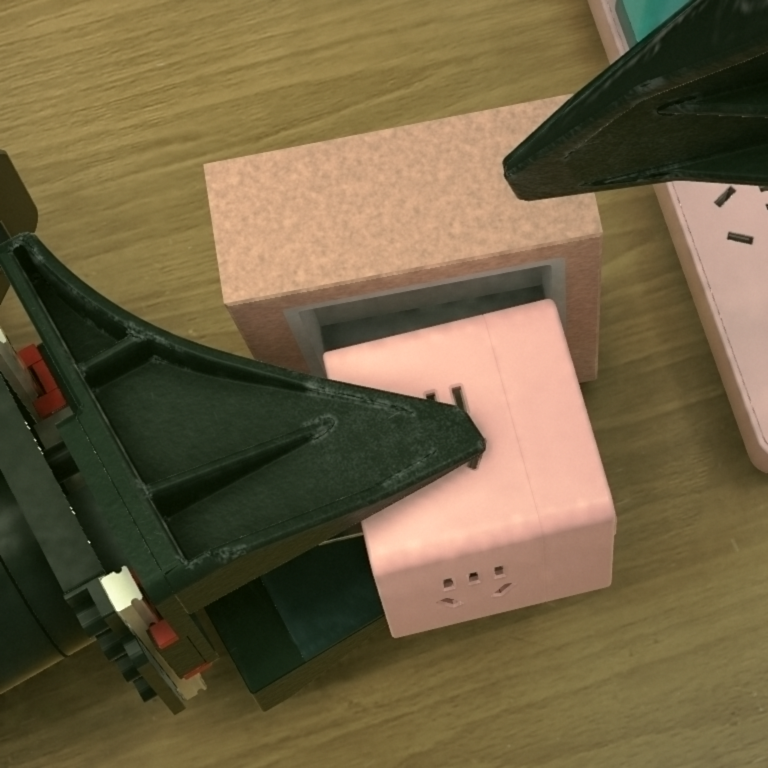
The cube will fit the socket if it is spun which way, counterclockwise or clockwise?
counterclockwise

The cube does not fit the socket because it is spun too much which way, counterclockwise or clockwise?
clockwise

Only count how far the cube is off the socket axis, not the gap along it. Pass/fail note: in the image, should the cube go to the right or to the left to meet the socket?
To the left

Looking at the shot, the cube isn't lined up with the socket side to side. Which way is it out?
Right

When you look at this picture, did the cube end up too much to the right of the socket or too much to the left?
right

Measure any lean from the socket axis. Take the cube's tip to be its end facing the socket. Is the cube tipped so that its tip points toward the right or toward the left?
Its tip points toward the left.

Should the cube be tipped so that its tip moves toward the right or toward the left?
Its tip should move toward the right.

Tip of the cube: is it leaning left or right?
Left.

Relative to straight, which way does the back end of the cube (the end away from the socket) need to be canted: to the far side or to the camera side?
Far side

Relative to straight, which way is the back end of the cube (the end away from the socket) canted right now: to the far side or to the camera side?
Camera side
